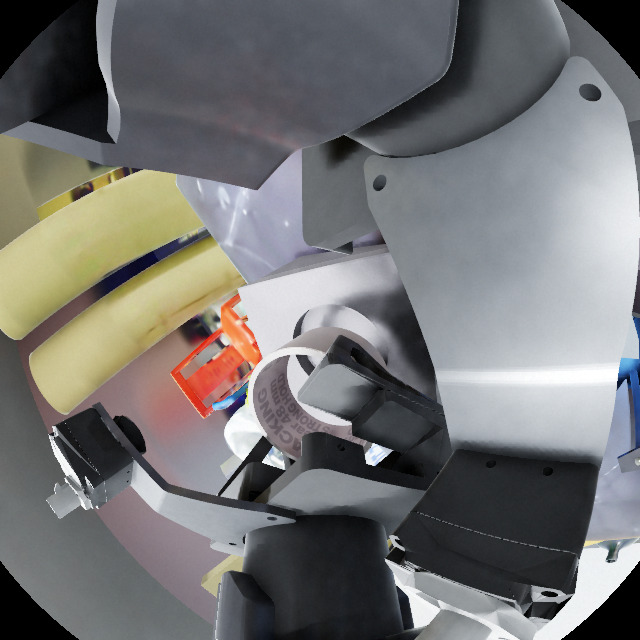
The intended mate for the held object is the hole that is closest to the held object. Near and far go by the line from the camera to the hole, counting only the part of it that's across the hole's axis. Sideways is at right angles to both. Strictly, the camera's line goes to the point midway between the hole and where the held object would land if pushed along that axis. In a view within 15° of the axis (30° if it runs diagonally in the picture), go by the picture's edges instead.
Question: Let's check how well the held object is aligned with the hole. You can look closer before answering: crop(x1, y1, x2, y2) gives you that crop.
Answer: crop(230, 250, 420, 440)
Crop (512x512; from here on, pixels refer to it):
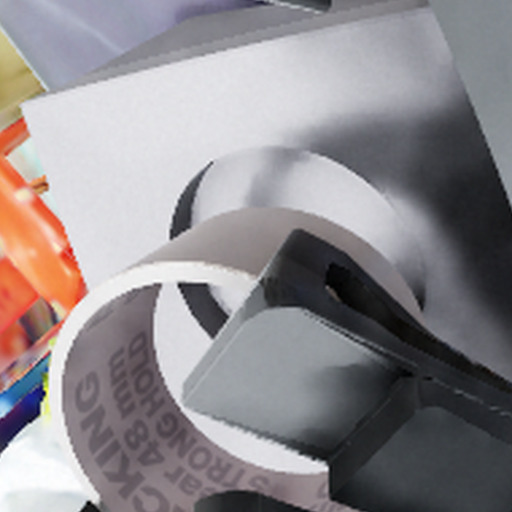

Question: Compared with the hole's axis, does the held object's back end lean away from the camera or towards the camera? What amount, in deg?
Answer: Towards, 11°

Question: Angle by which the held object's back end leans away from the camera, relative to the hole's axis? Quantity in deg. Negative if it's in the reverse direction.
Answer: -11
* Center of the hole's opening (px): (289, 277)
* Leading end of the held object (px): (278, 355)
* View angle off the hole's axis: 38°
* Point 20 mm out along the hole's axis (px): (262, 310)
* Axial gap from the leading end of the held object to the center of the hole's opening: 31 mm
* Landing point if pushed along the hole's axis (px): (319, 299)
